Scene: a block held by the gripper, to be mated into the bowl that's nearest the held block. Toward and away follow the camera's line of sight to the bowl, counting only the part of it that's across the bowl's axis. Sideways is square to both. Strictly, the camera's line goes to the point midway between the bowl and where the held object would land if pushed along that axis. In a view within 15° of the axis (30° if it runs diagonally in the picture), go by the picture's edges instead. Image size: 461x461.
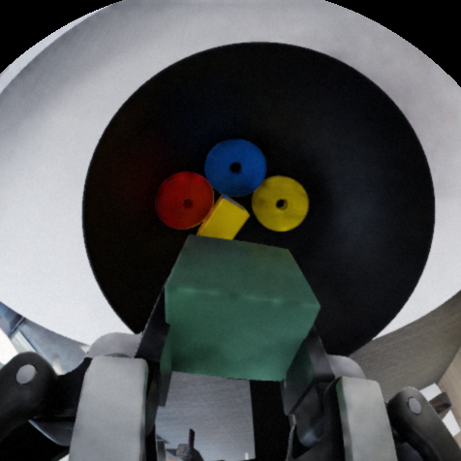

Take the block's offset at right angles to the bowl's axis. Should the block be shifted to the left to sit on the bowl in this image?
No
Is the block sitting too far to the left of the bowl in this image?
Yes
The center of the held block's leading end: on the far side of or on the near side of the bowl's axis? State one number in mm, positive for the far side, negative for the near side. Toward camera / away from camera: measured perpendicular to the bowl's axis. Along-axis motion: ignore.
1.4
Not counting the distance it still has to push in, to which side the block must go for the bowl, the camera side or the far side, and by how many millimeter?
To the camera side, 1.4 mm.
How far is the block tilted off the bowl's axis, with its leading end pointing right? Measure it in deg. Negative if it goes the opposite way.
1
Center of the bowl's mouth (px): [284, 251]
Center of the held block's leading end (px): [233, 277]
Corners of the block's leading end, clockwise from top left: [188, 233], [289, 248], [268, 313], [184, 303]
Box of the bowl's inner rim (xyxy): [84, 47, 432, 378]
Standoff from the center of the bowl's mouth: 5.8 mm
